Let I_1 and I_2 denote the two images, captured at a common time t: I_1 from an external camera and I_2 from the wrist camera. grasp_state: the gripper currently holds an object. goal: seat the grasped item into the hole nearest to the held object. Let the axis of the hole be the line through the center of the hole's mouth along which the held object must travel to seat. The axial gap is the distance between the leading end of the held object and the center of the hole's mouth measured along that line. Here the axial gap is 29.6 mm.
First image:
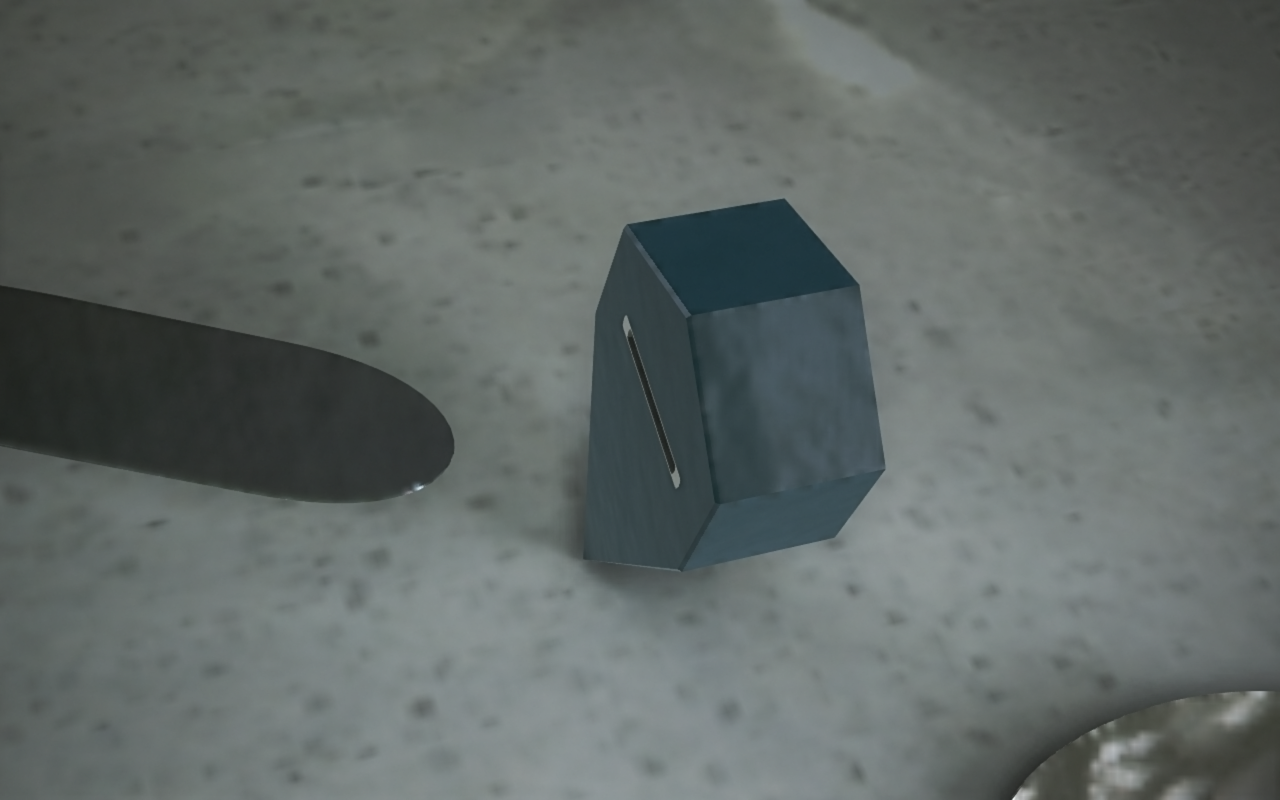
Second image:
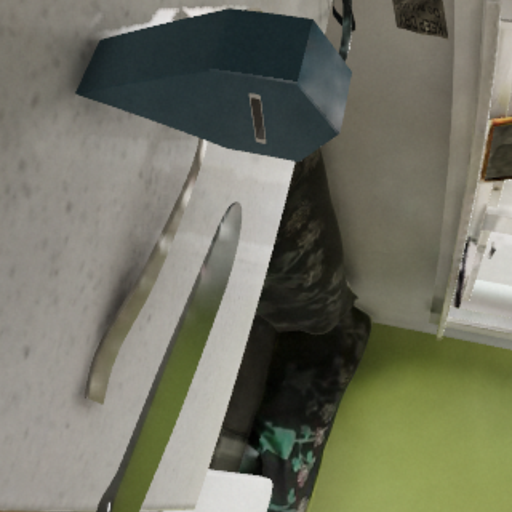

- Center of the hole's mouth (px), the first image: [650, 400]
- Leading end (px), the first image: [453, 452]
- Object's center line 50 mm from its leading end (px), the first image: [79, 376]
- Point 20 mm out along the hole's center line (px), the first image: [514, 427]
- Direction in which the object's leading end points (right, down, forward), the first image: [0.97, 0.20, 0.14]
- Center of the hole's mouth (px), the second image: [258, 119]
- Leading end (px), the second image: [240, 210]
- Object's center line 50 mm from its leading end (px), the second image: [187, 349]
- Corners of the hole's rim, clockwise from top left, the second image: [250, 97], [259, 99], [265, 140], [256, 138]
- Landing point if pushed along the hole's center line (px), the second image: [264, 126]
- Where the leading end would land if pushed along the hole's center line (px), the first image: [659, 412]

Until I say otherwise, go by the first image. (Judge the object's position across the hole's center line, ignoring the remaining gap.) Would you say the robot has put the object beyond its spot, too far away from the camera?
No

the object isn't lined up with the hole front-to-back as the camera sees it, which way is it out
forward, toward the camera

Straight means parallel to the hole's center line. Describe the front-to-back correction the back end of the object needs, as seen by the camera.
Leaning toward the camera

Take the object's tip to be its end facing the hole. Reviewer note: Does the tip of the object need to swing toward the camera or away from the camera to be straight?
The tip needs to swing 7.7° away from the camera.

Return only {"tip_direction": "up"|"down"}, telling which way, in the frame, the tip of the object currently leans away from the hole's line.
{"tip_direction": "down"}

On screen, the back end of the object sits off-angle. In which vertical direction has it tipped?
Up

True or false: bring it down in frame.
False

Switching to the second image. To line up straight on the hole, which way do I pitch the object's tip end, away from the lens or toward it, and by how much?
Toward the lens, 23.6°

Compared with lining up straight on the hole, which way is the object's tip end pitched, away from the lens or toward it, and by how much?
Away from the lens, 23.6°
